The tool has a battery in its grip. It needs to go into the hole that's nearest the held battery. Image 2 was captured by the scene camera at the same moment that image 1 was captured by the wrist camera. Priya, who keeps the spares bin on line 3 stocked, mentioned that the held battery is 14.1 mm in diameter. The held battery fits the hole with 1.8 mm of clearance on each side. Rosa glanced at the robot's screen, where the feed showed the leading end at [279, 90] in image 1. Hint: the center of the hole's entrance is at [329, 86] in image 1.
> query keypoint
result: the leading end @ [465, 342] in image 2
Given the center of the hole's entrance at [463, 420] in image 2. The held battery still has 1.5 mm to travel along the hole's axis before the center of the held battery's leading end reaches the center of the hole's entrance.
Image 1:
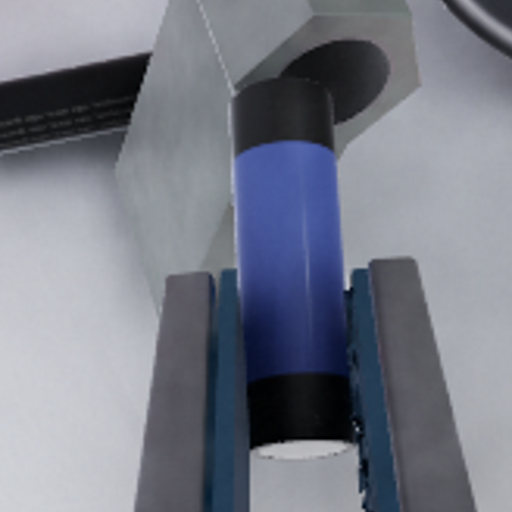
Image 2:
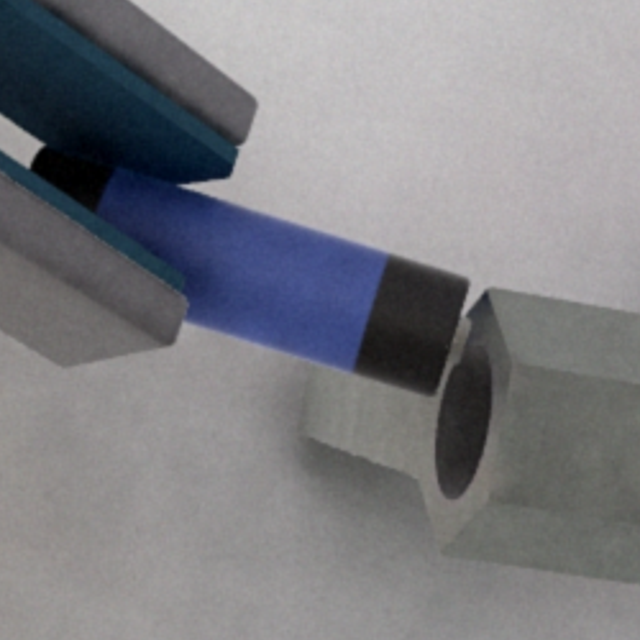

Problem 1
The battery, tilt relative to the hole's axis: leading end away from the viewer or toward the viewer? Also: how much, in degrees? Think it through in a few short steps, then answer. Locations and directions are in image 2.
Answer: If it were straight, the battery would be seen about 71° from end-on
It's seen about 90° from end-on
Its back end leans 90 - 71 = 19° away from the viewer, so its leading end points toward the viewer
Answer: 19° toward
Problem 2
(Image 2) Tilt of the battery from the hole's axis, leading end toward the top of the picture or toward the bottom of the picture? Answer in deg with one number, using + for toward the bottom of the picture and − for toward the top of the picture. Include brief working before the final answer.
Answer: Leading end at [465, 342]
30 mm back along its center line: [203, 261]
If it were straight, that would be at [203, 297]
The difference has a component of 36.9 px toward the top of the picture
At about 9.25 px/mm, that's 36.9 / 9.25 = 4.0 mm
Its back end leans asin(4.0 / 30) = 8° that way, so its leading end points toward the bottom of the picture
Answer: 8
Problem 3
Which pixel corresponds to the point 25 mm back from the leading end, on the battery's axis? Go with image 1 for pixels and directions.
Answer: [290, 262]
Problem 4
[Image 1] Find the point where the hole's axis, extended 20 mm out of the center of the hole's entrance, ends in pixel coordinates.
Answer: [376, 195]
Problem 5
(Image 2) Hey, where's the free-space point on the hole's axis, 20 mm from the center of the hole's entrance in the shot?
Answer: [290, 392]
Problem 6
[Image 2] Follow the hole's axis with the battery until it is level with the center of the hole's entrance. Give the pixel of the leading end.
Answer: [478, 345]
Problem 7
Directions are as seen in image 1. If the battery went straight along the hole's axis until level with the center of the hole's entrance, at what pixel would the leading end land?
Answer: [276, 83]
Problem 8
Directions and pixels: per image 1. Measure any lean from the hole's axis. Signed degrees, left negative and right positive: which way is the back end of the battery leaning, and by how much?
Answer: -17°
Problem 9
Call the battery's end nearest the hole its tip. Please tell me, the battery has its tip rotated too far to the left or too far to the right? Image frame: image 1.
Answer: Too far to the right.
